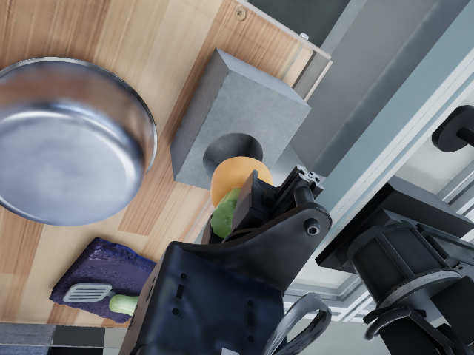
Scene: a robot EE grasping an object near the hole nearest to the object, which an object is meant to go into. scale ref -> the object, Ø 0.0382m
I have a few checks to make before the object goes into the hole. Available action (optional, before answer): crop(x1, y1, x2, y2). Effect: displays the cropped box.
crop(160, 60, 310, 210)
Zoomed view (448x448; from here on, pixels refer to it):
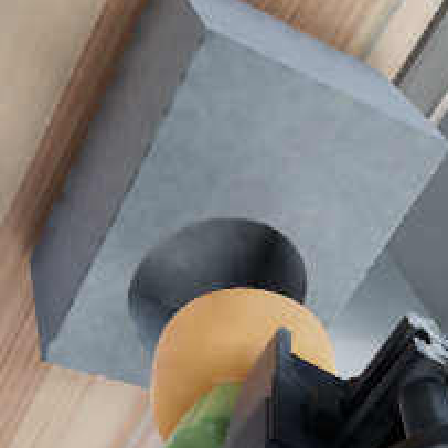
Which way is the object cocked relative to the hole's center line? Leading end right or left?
right
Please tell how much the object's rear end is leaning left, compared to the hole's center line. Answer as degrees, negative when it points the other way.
11
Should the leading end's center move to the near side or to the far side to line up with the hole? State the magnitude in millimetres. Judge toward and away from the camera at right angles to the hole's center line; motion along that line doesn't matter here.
2 mm to the far side
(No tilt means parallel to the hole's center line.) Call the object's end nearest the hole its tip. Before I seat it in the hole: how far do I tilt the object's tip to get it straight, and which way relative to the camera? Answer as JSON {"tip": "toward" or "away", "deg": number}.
{"tip": "toward", "deg": 10}
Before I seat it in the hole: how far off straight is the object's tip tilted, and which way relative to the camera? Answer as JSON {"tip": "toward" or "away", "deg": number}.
{"tip": "away", "deg": 10}
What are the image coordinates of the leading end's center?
(244,362)
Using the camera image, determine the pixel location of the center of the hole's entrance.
(218,297)
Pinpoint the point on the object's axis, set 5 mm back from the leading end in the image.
(244,375)
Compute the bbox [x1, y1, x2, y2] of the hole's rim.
[127, 218, 307, 370]
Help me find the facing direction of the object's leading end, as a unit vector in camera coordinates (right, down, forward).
[0.01, -0.52, 0.85]
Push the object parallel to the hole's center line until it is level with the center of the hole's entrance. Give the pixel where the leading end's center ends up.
(215,290)
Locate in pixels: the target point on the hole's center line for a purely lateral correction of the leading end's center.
(247,369)
